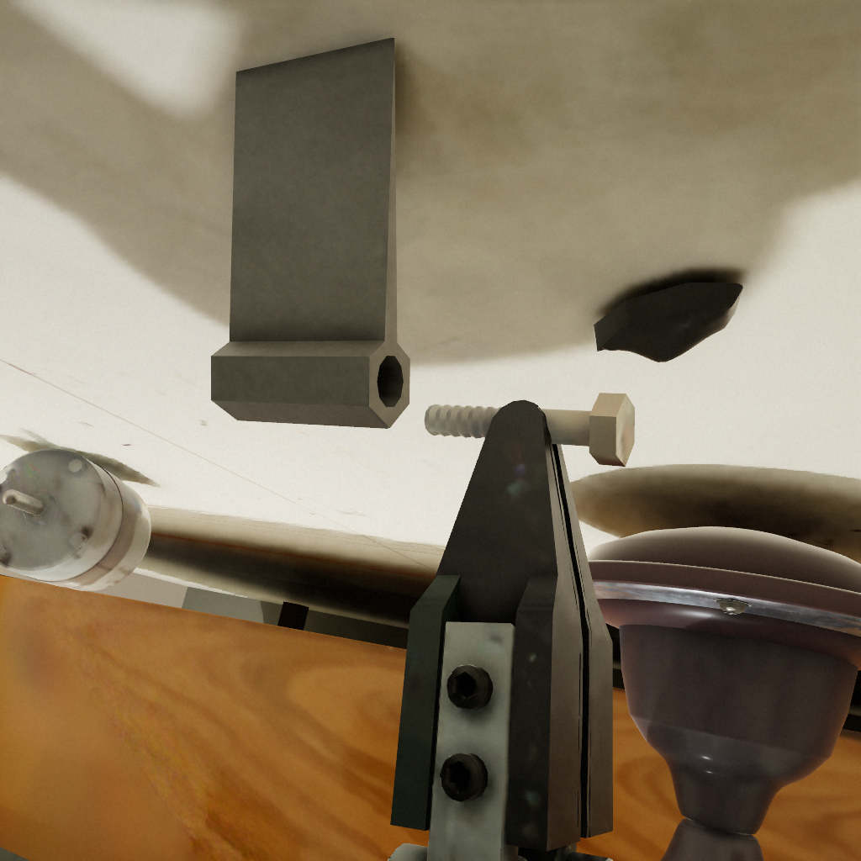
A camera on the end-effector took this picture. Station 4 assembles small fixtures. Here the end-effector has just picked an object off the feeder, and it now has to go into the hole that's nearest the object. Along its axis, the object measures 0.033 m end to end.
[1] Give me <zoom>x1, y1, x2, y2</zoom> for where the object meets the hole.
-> <zoom>330, 240, 670, 580</zoom>
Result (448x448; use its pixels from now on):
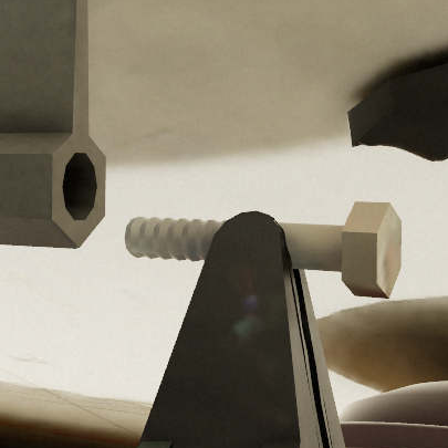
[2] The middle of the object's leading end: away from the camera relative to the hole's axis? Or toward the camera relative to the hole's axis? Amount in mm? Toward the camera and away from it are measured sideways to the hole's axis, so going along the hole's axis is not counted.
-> 0.0 mm
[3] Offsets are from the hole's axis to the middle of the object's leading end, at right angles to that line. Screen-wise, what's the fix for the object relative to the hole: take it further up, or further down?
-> Take it further up on the screen.
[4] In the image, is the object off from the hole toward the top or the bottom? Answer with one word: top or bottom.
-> bottom
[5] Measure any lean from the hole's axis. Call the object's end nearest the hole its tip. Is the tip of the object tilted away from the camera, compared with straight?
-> Yes
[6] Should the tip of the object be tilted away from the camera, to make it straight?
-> No
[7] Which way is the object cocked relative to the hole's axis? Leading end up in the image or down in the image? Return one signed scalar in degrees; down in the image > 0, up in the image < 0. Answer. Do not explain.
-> -0.4
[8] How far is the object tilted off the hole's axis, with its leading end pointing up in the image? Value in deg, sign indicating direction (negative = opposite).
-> +0.4
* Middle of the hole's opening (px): [80, 186]
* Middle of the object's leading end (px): [133, 236]
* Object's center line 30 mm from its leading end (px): [359, 249]
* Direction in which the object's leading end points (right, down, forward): [-0.86, -0.06, 0.51]
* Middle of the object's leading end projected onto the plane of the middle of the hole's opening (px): [78, 234]
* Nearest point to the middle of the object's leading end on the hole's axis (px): [135, 187]
